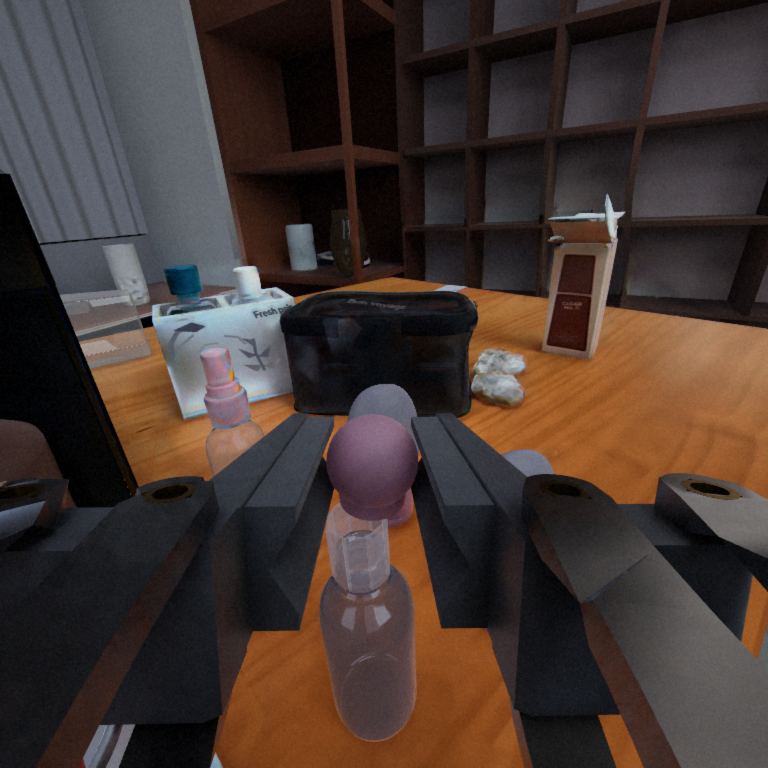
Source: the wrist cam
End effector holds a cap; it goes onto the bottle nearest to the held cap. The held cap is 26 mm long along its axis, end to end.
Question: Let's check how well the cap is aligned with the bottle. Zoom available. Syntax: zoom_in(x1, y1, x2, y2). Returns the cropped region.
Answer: zoom_in(250, 390, 460, 600)
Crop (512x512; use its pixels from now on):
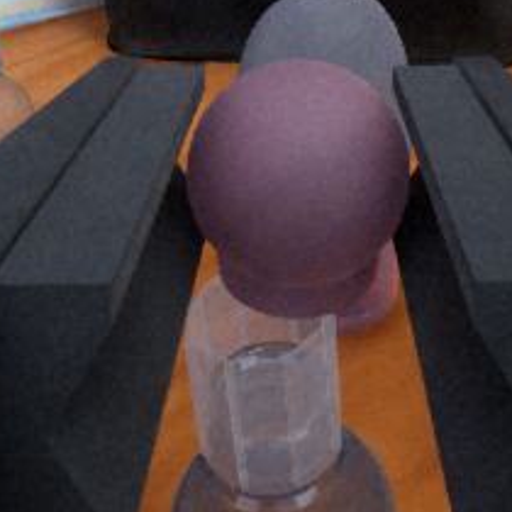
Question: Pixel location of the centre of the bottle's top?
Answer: [259, 309]
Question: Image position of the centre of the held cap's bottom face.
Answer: [298, 260]
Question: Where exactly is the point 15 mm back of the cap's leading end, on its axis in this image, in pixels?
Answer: [298, 156]
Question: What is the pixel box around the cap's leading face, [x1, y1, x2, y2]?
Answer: [217, 210, 379, 320]
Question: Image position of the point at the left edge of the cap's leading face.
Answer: [217, 266]
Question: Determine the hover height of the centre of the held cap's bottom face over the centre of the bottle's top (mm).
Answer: 4.5
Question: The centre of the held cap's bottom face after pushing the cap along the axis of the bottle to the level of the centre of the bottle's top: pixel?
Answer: [301, 289]
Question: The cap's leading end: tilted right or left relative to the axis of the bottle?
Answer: Left
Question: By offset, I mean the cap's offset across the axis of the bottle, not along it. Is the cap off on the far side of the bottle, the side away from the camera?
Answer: Yes
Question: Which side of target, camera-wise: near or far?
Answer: Far.
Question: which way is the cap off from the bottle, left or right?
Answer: right
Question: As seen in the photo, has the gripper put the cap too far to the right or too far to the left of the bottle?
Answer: It has put it too far to the right.
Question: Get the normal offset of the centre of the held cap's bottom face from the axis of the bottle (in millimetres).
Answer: 5.7
